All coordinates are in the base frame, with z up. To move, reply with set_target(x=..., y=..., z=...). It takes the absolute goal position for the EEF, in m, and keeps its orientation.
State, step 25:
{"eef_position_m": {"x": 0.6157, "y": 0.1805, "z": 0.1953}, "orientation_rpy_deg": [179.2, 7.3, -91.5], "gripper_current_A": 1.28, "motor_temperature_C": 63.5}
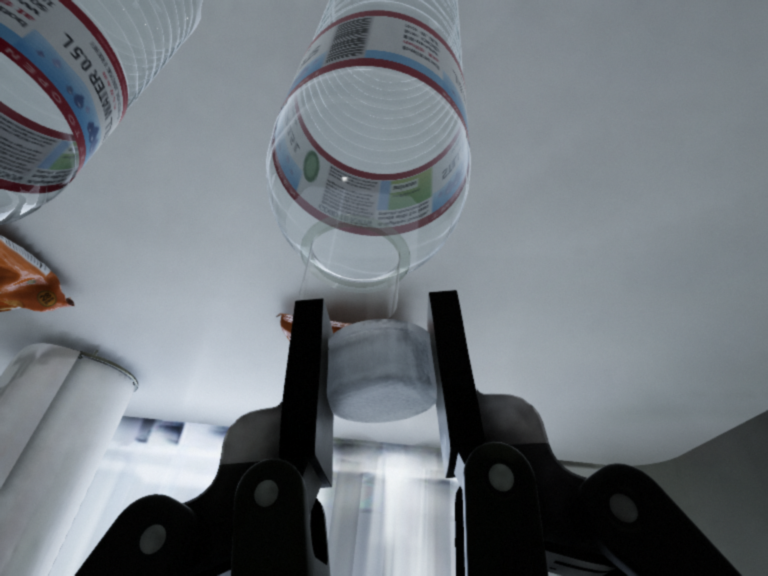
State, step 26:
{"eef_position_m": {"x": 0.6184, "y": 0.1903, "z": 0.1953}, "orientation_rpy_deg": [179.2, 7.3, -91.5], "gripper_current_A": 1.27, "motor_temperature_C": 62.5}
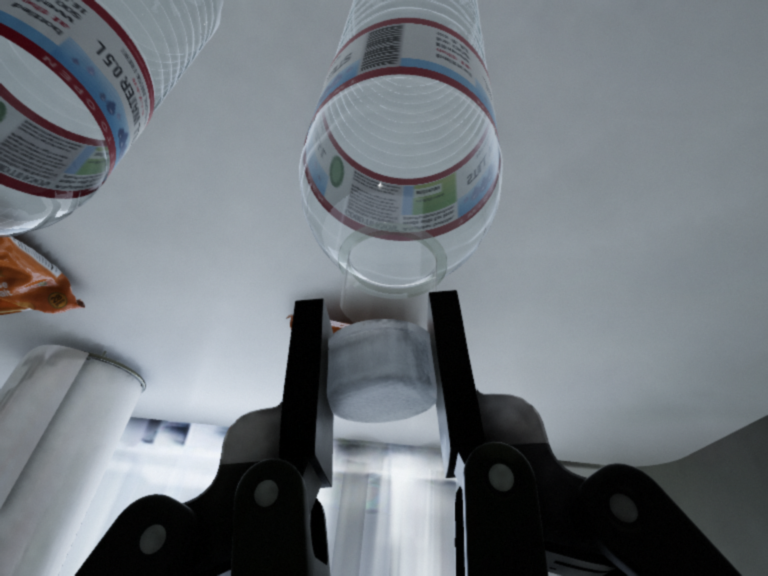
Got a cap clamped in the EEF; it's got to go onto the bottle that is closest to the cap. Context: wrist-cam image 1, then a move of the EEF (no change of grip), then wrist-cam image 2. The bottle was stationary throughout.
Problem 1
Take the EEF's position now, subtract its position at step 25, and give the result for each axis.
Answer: {"x": 0.0027, "y": 0.0098, "z": 0.0000}
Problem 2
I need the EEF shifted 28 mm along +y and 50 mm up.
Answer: set_target(x=0.6184, y=0.2183, z=0.2453)
